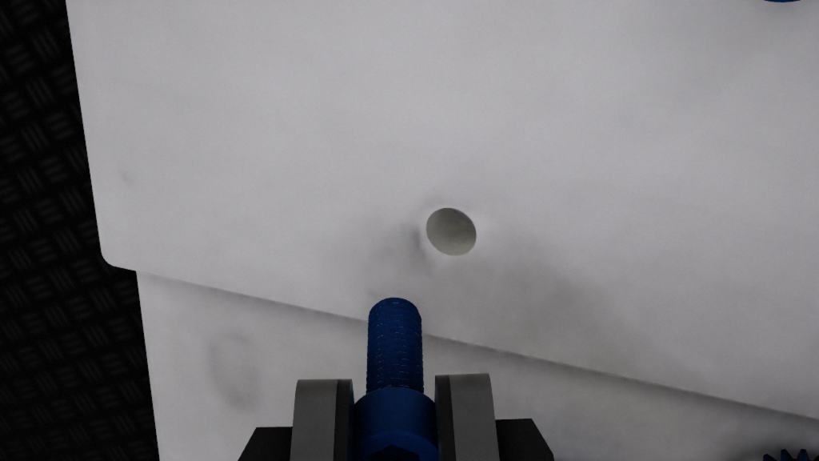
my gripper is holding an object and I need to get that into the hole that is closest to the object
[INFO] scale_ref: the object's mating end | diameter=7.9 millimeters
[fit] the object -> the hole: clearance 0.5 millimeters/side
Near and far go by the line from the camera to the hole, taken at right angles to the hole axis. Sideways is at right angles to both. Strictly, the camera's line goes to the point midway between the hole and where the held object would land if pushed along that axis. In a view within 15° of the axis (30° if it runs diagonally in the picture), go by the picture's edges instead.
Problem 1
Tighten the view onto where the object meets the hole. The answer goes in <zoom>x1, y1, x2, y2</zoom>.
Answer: <zoom>200, 51, 610, 461</zoom>
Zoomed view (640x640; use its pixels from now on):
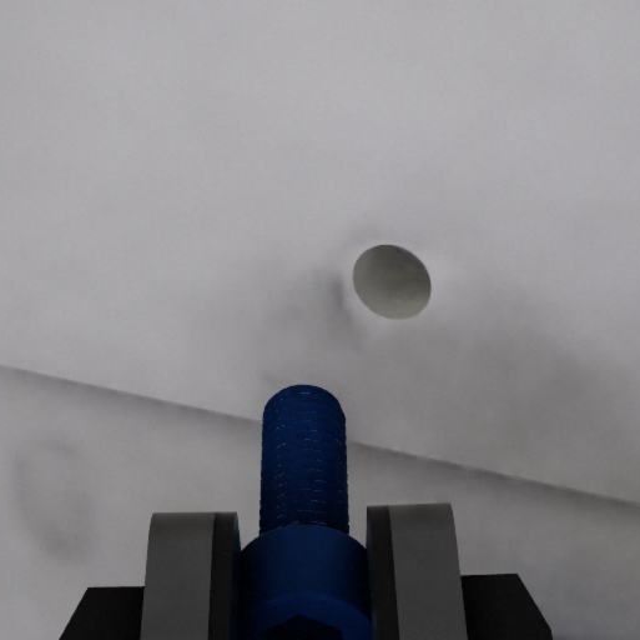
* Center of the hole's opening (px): [391, 283]
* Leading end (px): [304, 415]
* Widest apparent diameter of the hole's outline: 81 px
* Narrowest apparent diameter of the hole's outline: 68 px
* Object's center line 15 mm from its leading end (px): [304, 530]
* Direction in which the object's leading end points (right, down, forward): [-0.01, -0.60, 0.80]
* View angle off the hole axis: 31°
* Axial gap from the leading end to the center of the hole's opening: 27 mm
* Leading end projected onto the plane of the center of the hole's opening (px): [392, 296]
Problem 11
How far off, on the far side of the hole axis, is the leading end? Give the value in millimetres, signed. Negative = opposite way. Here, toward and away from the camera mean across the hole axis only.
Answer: 1
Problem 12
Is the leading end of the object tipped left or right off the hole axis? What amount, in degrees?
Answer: 24° left
